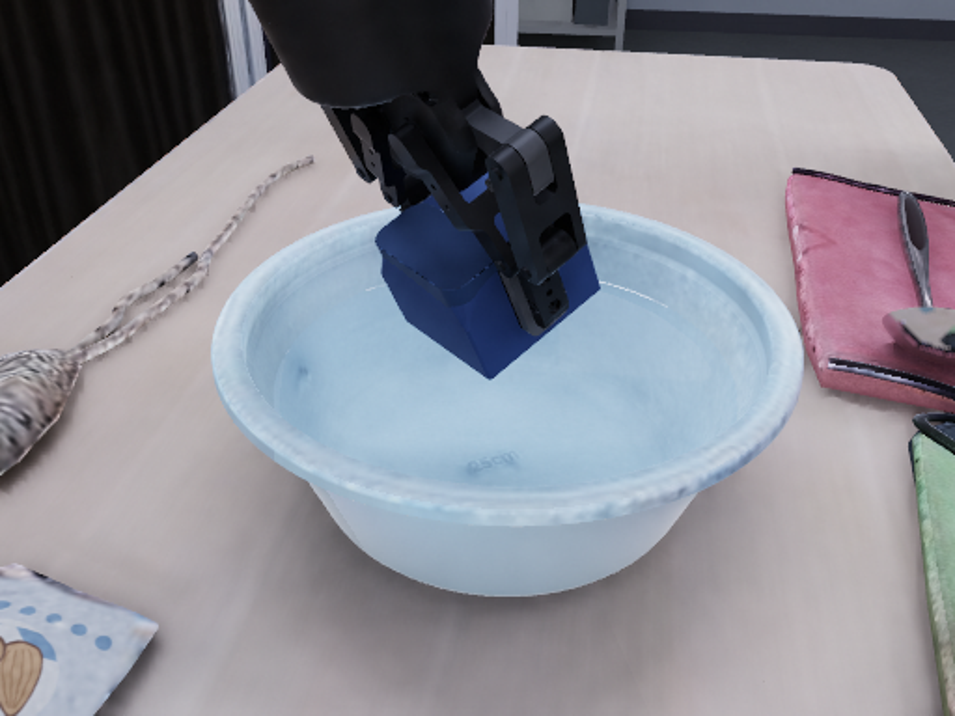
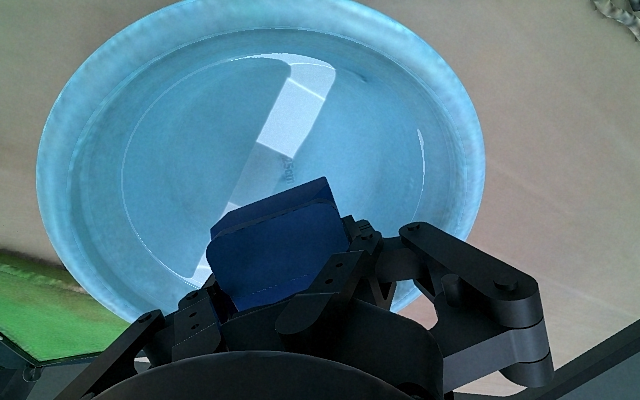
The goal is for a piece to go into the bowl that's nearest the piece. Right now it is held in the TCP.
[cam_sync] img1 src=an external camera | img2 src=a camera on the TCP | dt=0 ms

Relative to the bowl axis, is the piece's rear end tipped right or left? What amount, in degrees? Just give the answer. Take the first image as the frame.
17° left

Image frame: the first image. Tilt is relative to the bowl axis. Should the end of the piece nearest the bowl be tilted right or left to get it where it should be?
left

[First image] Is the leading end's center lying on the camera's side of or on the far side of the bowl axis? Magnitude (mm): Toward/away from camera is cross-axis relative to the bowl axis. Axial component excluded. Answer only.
1.2 mm to the far side

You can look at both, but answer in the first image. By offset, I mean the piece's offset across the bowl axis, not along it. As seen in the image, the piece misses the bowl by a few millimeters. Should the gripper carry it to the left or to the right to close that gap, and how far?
To the right, 2.4 mm

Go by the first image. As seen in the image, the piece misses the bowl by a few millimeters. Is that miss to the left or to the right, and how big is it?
To the left, 2.4 mm
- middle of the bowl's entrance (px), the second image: (288, 228)

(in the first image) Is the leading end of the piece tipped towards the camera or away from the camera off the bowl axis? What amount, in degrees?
15° away

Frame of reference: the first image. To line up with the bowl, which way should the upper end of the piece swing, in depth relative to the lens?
Away from the lens
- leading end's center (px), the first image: (500, 305)
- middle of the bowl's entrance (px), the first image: (505, 337)
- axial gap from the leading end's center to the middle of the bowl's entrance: 16.3 mm
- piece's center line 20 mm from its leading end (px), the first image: (487, 274)
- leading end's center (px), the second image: (293, 242)
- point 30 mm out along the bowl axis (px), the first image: (506, 280)
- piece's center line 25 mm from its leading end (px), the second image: (291, 259)
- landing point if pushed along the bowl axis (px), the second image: (291, 226)
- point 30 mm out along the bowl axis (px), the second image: (292, 261)
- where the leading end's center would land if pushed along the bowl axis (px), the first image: (500, 335)
